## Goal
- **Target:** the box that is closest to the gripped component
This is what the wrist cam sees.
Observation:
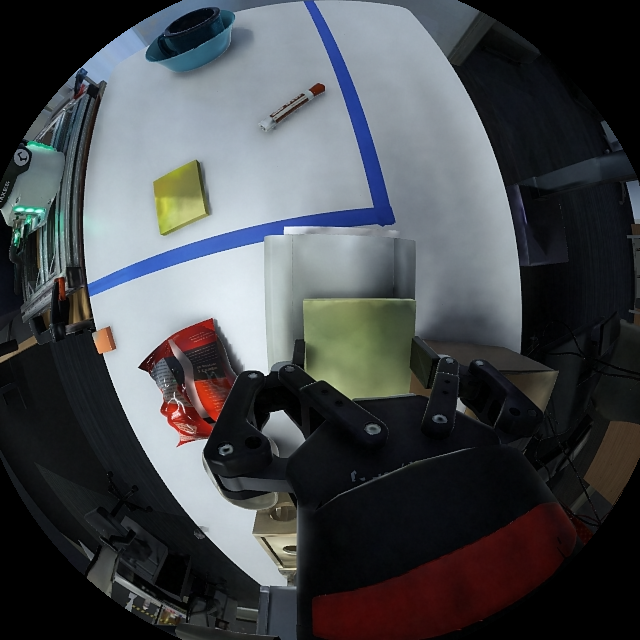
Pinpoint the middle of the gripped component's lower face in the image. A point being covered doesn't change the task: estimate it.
[359, 351]
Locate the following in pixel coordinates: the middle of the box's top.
[343, 311]
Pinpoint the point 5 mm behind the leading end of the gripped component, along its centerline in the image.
[360, 353]
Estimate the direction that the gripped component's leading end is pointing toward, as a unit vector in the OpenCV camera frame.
[-0.03, -0.17, 0.98]
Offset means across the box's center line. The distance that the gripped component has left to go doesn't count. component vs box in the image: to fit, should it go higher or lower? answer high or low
high
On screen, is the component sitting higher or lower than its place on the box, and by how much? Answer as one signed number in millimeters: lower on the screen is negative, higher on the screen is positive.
-28 mm
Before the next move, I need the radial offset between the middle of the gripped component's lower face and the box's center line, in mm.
31 mm
